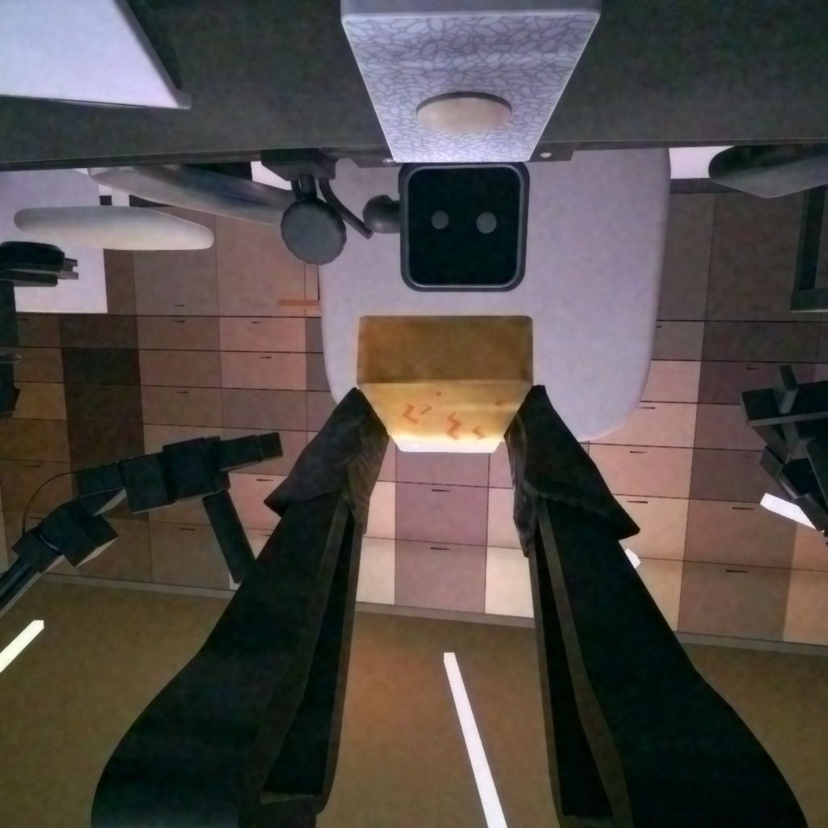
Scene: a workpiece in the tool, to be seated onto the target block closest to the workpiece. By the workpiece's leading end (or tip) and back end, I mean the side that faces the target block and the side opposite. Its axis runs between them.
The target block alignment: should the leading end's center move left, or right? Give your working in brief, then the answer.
Leading end at [446, 378], target block at [464, 117]
Gap along the axis ≈ 51.9 mm
Pushed straight on, it lands at [451, 111]
Its miss has a component of 12.3 px left
Scale that way ≈ 5.1 px/mm
Offset = 12.3 / 5.1 = 2.4 mm
=> right
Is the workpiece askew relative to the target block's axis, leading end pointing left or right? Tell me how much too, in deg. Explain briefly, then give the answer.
Leading end at [446, 378]
10 mm back along its center line: [445, 425]
If it were straight, that would be at [445, 425]
The difference has a component of 0.5 px right
At about 4.83 px/mm, that's 0.5 / 4.83 = 0.1 mm
Its back end leans asin(0.1 / 10) = 1° that way, so its leading end points left
=> left, 1°
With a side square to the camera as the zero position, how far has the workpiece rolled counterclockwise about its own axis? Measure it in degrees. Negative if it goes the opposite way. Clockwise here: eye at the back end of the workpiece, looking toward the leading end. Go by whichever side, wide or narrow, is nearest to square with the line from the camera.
1
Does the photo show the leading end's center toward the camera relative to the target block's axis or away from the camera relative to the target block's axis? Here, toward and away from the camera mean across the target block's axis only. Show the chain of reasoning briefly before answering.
Leading end at [446, 378], target block at [464, 117]
Gap along the axis ≈ 51.9 mm
Pushed straight on, it lands at [451, 111]
Its miss has a component of 6.4 px toward the camera
Scale that way ≈ 1.92 px/mm
Offset = 6.4 / 1.92 = 3.3 mm
=> toward
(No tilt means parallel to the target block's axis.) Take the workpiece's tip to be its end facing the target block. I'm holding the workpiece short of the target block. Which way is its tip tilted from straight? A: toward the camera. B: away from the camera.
B
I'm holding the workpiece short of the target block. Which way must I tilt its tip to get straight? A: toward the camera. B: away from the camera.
A
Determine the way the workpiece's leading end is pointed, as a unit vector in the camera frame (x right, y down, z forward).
[0.02, -0.98, 0.19]
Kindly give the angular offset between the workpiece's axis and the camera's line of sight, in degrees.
75°
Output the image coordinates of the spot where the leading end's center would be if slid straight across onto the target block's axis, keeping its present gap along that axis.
[457, 377]
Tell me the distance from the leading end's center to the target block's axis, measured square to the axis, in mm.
4.1 mm
